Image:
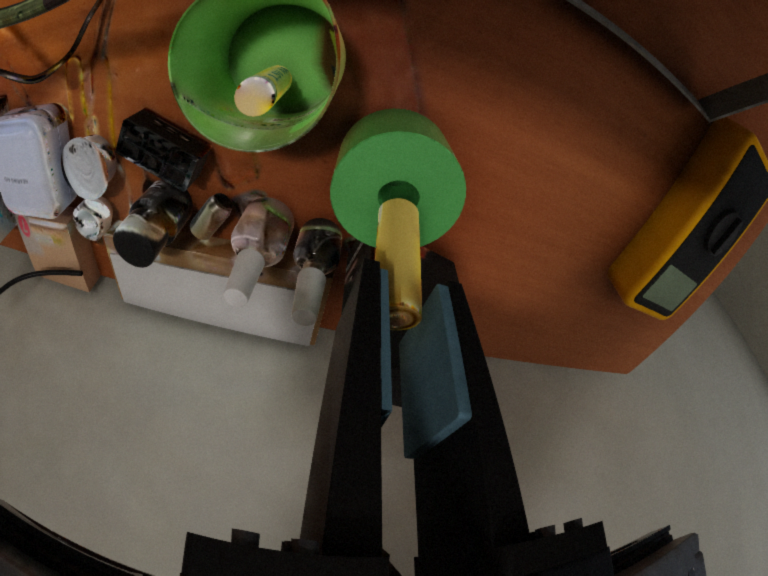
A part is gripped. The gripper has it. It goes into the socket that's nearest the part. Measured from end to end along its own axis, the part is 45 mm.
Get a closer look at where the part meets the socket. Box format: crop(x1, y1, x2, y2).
crop(320, 100, 530, 310)
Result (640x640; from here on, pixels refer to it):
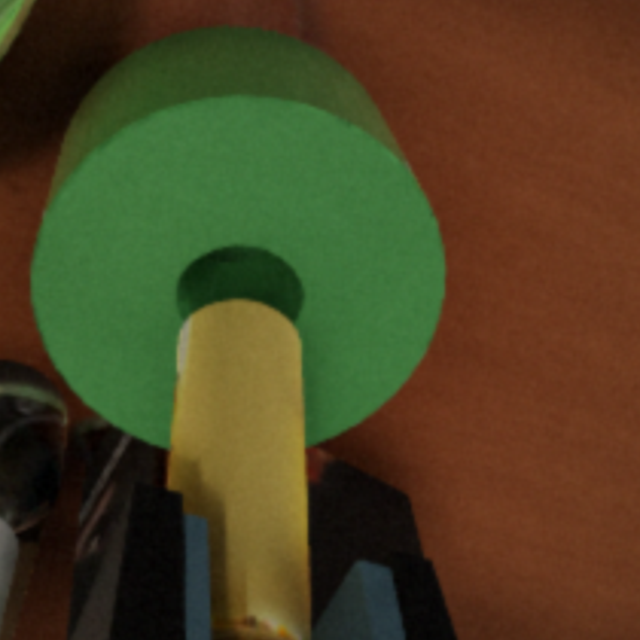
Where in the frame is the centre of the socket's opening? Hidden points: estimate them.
(240, 296)
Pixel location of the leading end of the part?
(239, 339)
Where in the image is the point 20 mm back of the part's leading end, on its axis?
(236, 464)
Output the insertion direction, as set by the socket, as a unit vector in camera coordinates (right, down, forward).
[-0.02, -0.69, 0.72]
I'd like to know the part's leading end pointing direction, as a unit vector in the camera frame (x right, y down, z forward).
[0.05, -0.81, 0.59]
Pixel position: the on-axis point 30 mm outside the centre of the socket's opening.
(254, 426)
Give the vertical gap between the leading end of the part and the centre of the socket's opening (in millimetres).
18 mm
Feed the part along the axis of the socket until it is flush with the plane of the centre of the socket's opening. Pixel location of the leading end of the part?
(232, 271)
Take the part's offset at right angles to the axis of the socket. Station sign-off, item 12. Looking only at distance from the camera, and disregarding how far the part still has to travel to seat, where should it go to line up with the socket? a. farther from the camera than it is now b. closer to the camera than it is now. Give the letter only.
a
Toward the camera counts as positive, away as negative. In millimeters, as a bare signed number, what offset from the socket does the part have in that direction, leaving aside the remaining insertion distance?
4
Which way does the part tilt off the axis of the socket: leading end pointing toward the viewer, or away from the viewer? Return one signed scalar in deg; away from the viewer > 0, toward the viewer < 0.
-9
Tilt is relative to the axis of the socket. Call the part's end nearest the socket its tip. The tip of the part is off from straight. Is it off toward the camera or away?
toward
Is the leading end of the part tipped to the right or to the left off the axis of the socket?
Right
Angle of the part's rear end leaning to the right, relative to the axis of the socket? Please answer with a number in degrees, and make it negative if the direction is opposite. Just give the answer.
-5
